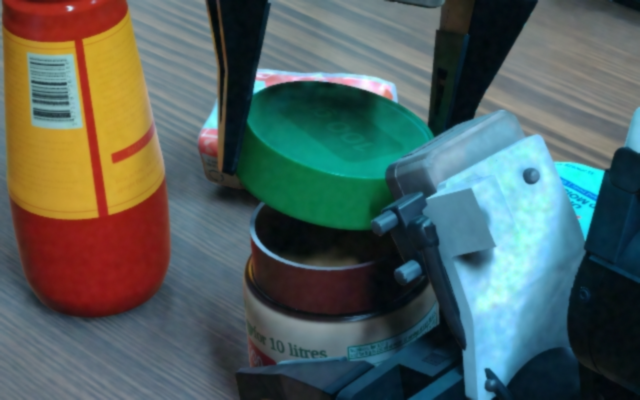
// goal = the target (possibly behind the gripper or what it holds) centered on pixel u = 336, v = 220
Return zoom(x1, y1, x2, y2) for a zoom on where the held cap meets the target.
zoom(160, 80, 480, 400)
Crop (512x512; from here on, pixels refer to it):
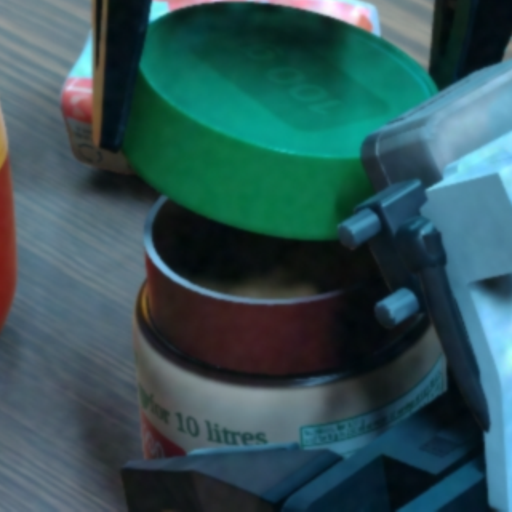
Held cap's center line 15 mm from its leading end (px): (285, 95)
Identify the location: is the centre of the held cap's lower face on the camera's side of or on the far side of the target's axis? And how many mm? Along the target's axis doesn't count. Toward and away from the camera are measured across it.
Far side, 11.5 mm
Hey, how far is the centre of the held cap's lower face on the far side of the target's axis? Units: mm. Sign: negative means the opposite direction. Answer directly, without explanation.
11.5
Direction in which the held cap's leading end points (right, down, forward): [-0.20, 0.85, 0.49]
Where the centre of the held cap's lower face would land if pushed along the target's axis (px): (273, 196)
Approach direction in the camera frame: [0.06, 0.85, 0.53]
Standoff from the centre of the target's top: 10.0 mm
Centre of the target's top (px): (282, 224)
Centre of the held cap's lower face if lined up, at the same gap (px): (279, 184)
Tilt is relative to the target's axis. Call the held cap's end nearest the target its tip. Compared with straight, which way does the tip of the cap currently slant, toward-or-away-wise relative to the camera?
Toward the camera
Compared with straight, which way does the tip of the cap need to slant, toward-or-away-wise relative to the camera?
Away from the camera
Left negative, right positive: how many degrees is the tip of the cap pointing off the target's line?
-15°
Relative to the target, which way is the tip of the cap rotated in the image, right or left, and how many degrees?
Left, 15 degrees
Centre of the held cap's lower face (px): (271, 156)
